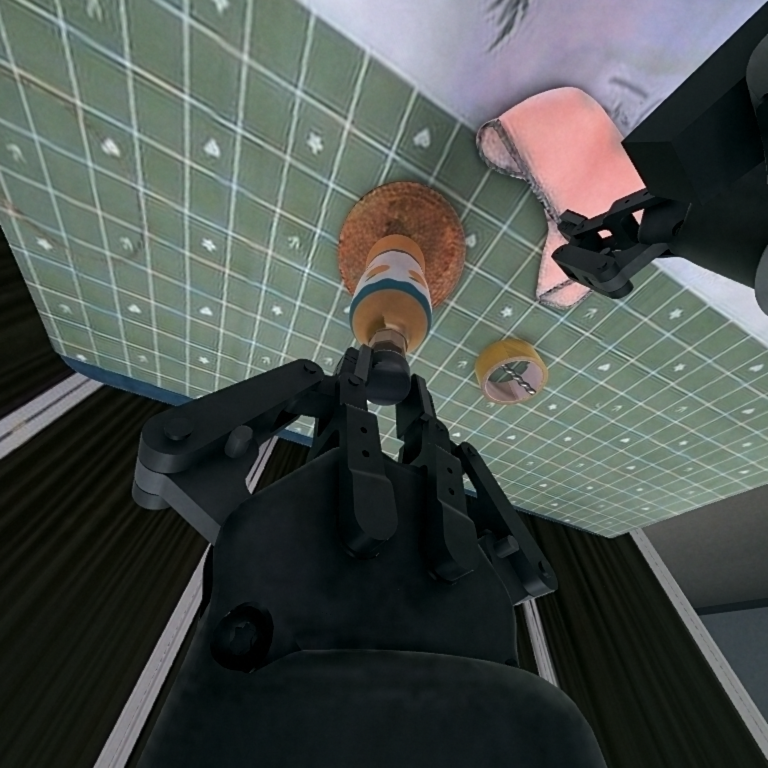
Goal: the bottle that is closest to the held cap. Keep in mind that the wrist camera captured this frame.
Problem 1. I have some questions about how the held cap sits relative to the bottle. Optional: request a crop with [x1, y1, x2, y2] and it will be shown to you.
[330, 320, 430, 420]
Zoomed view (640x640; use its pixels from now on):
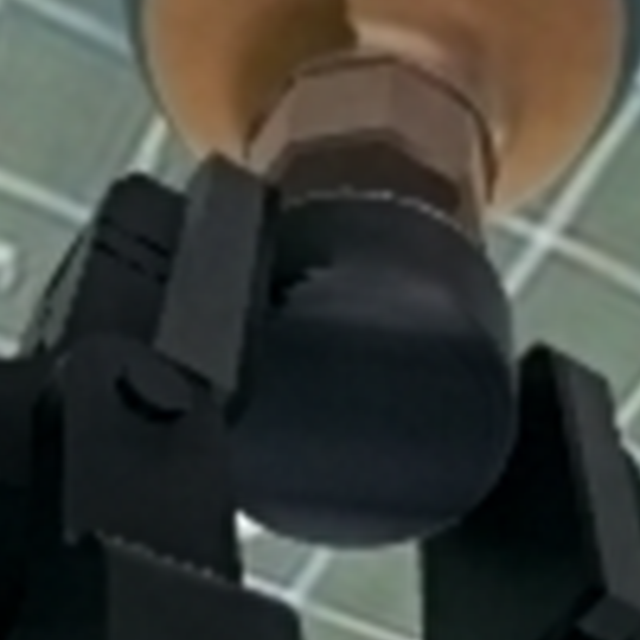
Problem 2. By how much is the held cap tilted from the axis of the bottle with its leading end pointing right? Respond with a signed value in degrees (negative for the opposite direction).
0
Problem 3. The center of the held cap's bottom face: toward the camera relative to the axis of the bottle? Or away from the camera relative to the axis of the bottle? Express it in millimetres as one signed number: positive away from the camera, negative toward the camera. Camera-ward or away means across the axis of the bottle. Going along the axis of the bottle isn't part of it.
4.8
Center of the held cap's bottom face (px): (356, 320)
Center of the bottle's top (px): (363, 235)
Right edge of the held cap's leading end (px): (510, 335)
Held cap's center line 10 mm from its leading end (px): (350, 381)
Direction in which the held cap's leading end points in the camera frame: [0.06, -0.59, 0.80]
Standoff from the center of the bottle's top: 7.3 mm
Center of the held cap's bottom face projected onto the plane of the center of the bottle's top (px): (360, 275)
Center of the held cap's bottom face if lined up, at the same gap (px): (359, 280)
